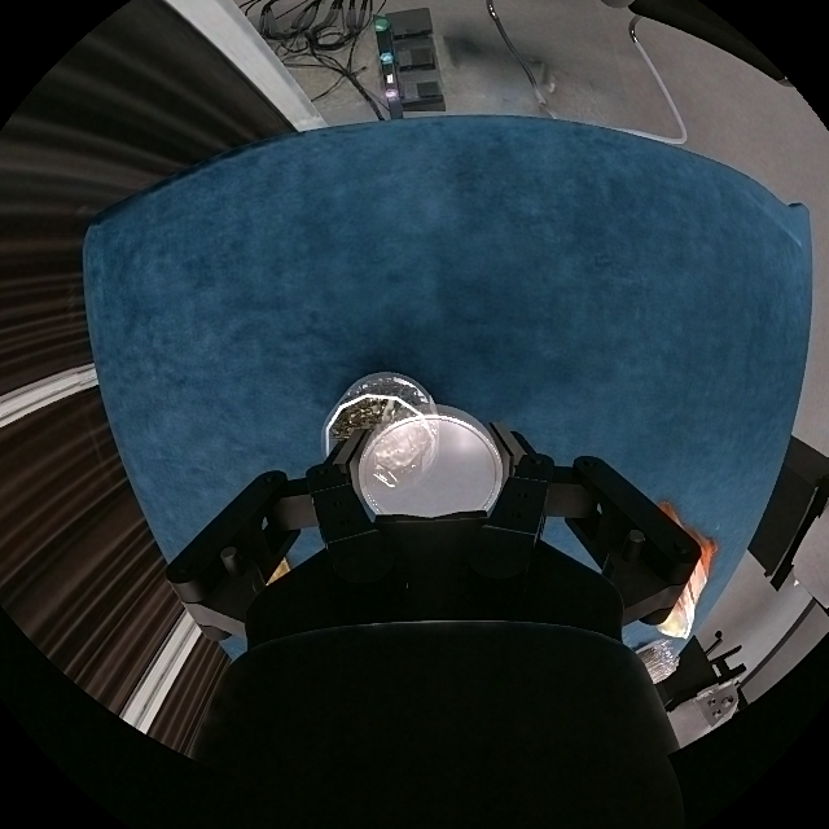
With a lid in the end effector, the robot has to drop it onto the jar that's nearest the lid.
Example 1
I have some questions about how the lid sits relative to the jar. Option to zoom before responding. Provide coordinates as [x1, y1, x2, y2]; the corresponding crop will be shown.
[200, 250, 530, 580]
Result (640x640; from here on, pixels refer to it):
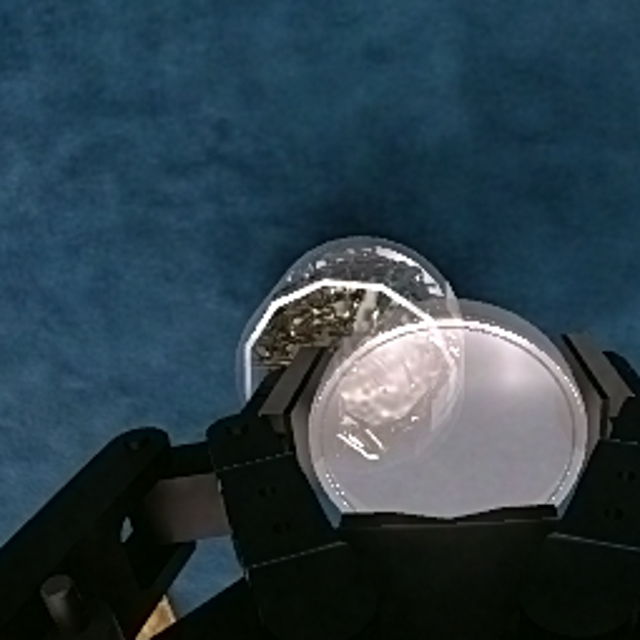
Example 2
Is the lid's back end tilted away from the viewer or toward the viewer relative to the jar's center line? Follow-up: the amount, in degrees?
0 deg
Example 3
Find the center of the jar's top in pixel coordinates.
(347, 383)
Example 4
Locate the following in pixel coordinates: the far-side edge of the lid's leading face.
(426, 529)
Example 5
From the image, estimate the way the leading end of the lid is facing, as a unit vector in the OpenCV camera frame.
[0.03, -0.35, 0.94]
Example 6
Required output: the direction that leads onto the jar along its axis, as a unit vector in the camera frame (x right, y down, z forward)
[0.04, -0.35, 0.94]
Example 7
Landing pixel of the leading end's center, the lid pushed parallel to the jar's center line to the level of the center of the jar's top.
(447, 397)
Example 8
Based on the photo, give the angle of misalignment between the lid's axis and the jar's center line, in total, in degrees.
1
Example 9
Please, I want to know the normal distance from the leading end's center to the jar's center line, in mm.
23.4
